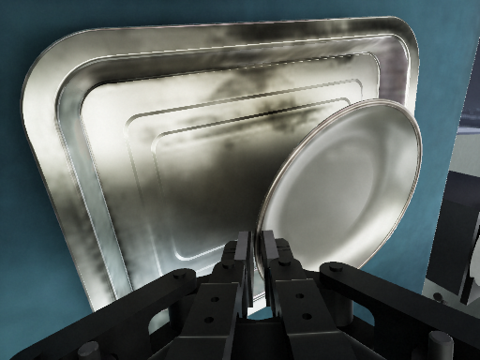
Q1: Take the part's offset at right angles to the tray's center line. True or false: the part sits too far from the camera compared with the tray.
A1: True
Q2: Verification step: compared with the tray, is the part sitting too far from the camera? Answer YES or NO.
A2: YES
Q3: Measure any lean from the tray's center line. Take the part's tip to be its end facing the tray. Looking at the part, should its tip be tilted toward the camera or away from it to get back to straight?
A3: away
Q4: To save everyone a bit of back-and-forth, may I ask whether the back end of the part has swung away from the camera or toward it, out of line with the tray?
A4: Away
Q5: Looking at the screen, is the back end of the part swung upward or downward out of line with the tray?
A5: downward
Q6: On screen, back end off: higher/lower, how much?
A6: Lower, 7°
